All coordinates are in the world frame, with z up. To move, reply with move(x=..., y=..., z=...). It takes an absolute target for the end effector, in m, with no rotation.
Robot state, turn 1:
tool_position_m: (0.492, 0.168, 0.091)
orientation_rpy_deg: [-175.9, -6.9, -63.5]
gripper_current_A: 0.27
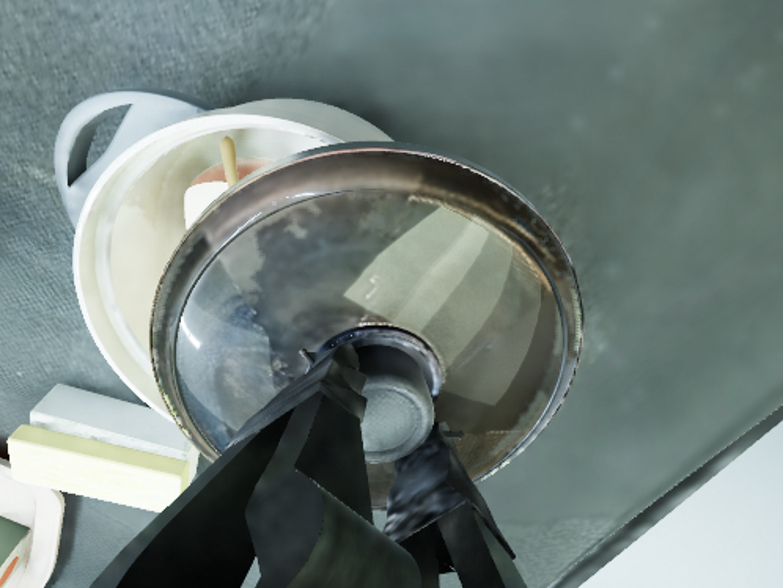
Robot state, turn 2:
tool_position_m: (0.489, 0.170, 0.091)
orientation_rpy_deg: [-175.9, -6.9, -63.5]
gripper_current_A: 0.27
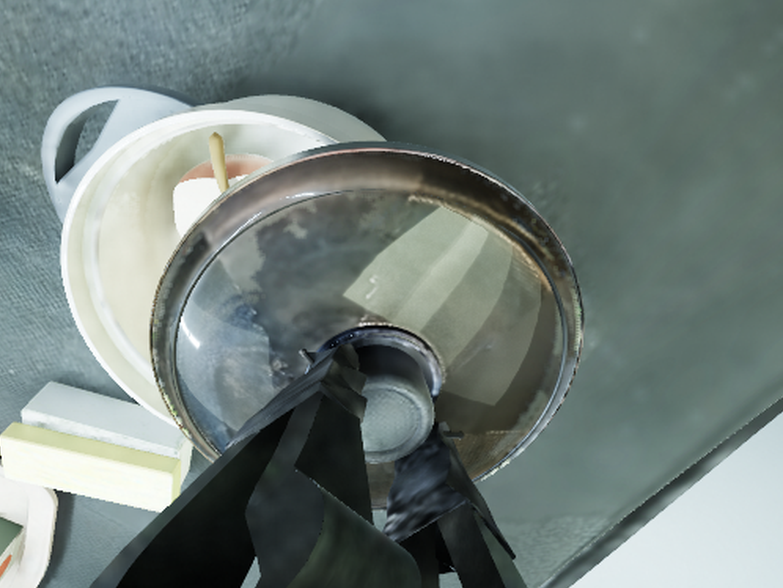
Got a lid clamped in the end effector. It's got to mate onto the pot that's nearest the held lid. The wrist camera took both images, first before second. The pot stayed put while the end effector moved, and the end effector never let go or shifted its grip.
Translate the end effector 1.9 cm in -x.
move(x=0.470, y=0.170, z=0.091)
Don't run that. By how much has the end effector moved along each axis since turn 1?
(-0.003, 0.002, 0.000)
